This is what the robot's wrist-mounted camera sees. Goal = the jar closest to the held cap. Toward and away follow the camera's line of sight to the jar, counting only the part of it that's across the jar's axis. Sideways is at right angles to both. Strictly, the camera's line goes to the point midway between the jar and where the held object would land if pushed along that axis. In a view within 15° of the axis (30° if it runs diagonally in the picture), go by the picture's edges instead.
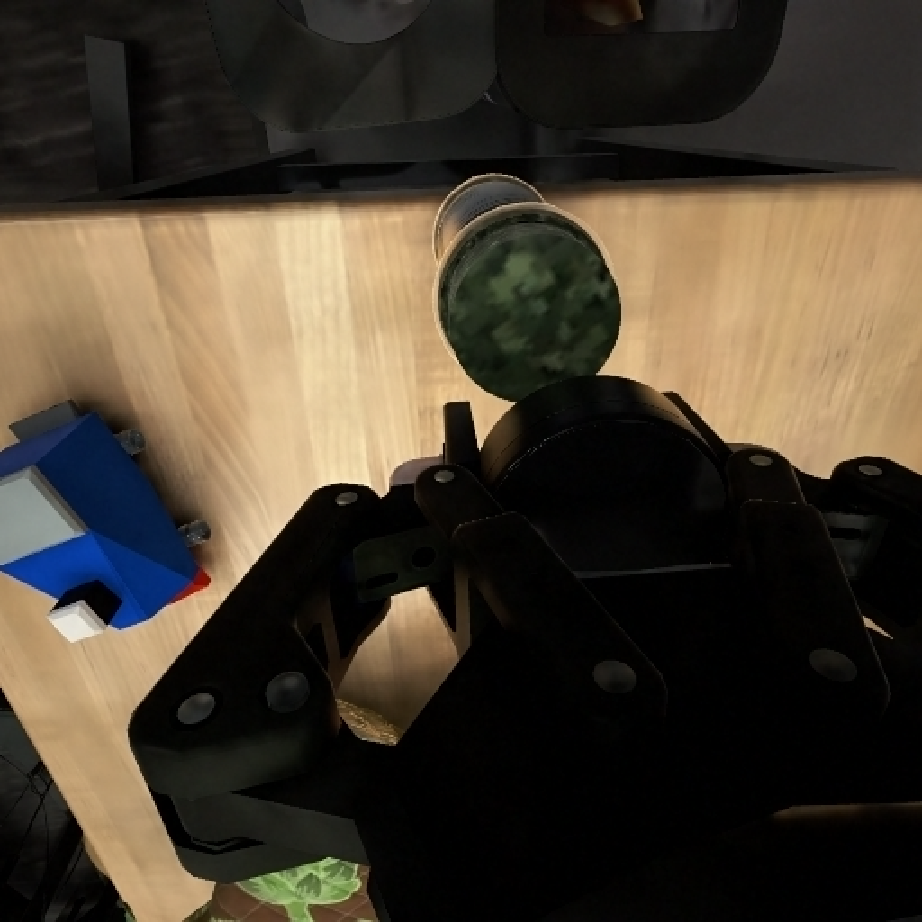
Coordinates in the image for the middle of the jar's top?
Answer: (535, 324)
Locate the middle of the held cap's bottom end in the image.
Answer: (584, 479)
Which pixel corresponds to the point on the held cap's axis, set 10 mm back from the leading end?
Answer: (594, 503)
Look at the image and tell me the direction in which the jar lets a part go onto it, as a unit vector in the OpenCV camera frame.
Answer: [-0.04, -0.49, 0.87]
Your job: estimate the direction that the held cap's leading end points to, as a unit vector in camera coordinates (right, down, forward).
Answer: [-0.04, -0.49, 0.87]
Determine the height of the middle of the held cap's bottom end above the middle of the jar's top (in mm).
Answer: 27.3 mm
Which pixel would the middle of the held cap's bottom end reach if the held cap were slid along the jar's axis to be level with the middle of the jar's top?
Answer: (562, 425)
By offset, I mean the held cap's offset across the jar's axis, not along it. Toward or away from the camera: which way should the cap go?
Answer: Toward the camera
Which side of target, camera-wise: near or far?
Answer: Far.
